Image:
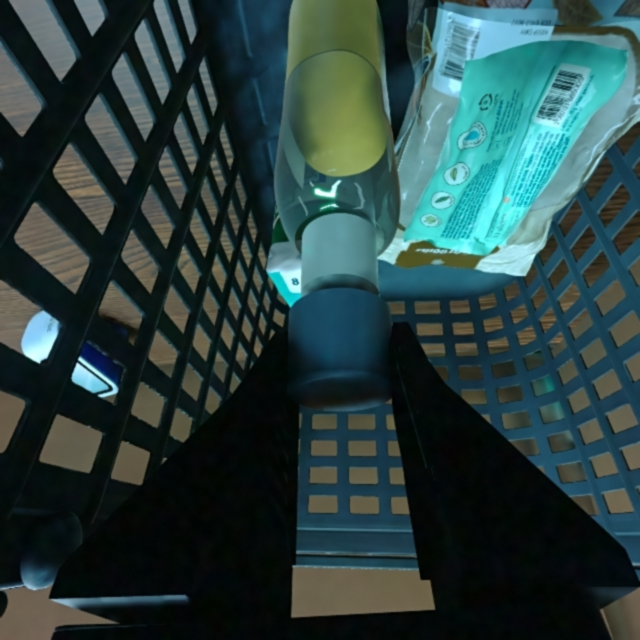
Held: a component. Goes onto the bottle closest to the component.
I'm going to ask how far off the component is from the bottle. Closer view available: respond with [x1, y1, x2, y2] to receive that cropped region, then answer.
[230, 220, 440, 430]
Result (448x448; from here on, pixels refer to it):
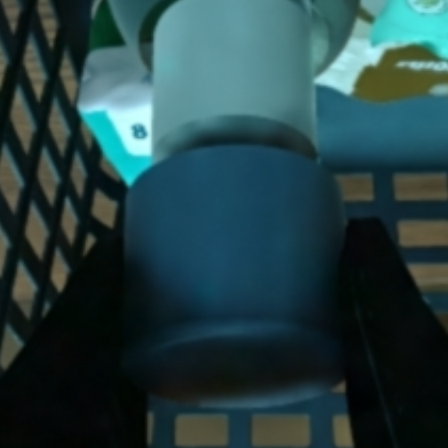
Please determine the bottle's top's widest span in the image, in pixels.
169 px
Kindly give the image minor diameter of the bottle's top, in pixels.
89 px
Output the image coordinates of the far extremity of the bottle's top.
(234, 208)
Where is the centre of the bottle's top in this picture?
(233, 168)
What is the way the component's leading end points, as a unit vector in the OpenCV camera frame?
[0.00, -0.87, 0.50]
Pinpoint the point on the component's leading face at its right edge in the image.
(342, 203)
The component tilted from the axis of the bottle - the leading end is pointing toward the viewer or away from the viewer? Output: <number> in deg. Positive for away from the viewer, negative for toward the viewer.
1.2
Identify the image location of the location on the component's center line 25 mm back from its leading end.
(237, 367)
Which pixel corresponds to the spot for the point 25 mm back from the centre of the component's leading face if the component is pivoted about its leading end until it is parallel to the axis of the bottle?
(234, 368)
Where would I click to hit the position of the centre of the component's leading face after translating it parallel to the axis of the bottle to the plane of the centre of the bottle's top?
(233, 157)
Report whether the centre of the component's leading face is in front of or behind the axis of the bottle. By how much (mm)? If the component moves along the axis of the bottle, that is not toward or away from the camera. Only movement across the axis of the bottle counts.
in front, 3.2 mm
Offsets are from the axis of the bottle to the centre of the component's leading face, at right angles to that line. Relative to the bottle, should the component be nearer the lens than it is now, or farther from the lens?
Farther
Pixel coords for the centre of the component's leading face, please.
(233, 206)
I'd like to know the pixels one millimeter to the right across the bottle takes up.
6.4
